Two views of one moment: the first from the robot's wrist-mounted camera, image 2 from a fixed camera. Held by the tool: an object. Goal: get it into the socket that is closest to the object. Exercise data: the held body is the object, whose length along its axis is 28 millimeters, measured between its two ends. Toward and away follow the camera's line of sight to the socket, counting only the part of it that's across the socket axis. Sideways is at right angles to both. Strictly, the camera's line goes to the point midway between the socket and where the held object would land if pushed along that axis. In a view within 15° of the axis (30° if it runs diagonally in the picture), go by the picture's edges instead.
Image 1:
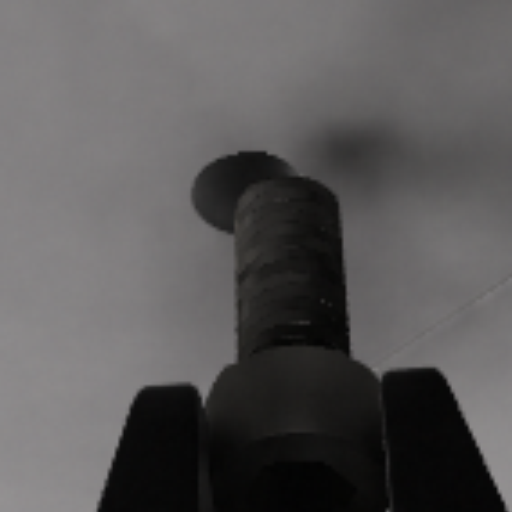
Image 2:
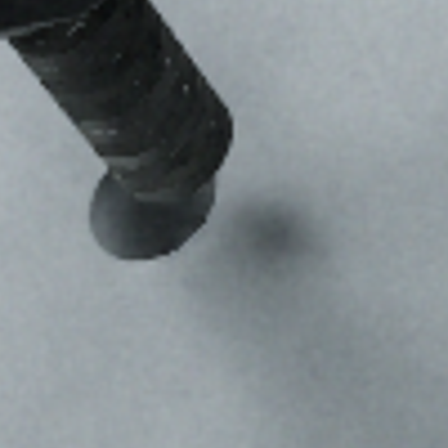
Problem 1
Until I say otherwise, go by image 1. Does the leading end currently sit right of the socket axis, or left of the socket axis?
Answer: Right
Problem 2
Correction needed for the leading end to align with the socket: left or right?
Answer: Left
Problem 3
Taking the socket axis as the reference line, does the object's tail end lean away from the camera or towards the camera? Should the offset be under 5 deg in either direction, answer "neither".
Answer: neither
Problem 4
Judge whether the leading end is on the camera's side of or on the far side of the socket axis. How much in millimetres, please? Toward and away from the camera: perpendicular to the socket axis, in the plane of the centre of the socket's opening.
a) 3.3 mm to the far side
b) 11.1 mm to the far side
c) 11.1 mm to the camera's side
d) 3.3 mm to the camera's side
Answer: d
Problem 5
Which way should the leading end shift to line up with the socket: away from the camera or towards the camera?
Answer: Away
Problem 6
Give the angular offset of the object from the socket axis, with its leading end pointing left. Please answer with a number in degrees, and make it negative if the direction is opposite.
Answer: 0.0
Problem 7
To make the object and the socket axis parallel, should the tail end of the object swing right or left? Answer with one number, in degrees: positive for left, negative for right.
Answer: 0.0
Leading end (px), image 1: [286, 210]
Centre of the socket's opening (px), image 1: [248, 195]
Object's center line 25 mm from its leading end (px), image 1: [298, 457]
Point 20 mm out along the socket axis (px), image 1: [253, 380]
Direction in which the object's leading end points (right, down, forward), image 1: [0.02, -0.70, 0.72]
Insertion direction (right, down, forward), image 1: [0.02, -0.71, 0.71]
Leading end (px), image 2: [176, 148]
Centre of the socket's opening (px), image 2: [152, 198]
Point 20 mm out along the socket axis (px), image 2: [5, 19]
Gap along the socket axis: 5.5 mm
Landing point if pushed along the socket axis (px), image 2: [213, 196]
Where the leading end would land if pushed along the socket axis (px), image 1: [284, 162]
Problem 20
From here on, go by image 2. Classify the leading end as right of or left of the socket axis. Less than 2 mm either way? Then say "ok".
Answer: Right
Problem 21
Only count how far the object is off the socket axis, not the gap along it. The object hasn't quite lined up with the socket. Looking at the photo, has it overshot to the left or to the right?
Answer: It has overshot to the right.
